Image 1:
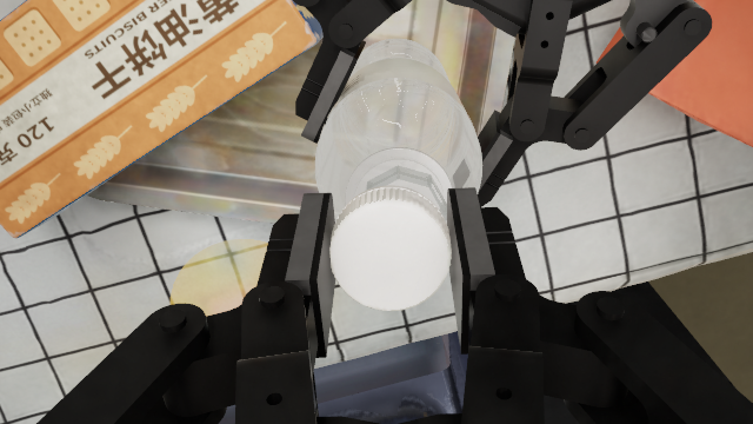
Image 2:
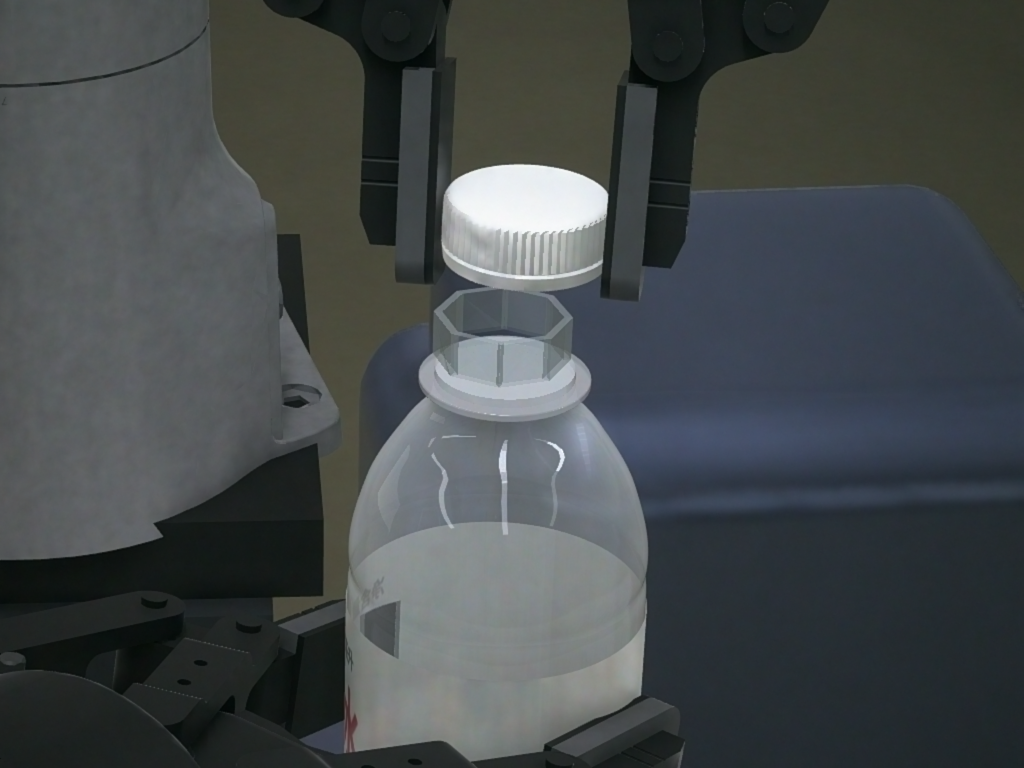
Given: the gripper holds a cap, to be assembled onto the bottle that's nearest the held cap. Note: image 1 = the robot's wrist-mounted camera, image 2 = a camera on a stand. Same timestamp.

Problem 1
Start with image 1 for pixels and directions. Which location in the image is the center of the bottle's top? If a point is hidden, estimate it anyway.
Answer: (403, 217)

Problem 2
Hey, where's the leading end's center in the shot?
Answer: (390, 239)

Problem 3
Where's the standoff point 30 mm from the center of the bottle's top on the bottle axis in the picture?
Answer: (404, 261)

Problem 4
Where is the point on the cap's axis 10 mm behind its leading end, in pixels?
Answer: (390, 255)

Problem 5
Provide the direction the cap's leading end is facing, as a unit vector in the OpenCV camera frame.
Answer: [0.03, -0.34, 0.94]

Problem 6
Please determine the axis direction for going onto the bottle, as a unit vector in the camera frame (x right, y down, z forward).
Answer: [0.02, -0.32, 0.95]

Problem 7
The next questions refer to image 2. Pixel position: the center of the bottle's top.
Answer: (502, 314)

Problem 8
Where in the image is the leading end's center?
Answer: (525, 257)

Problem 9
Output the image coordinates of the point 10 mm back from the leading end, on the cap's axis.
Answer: (527, 205)

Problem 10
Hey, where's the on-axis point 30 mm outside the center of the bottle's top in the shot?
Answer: (508, 157)

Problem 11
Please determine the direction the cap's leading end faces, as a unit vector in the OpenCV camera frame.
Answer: [-0.05, 0.89, 0.45]

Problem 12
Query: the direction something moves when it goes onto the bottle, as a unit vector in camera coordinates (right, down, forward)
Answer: [-0.04, 0.89, 0.46]

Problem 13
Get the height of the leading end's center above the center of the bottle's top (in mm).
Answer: 10.3 mm

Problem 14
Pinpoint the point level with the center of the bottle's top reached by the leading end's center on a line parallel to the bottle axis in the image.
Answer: (523, 310)

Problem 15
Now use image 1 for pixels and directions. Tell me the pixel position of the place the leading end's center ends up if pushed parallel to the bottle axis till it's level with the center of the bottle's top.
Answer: (390, 225)

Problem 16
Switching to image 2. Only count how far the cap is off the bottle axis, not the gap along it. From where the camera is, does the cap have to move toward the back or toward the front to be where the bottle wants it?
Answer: front

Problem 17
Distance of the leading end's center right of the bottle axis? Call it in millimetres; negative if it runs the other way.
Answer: 3.6
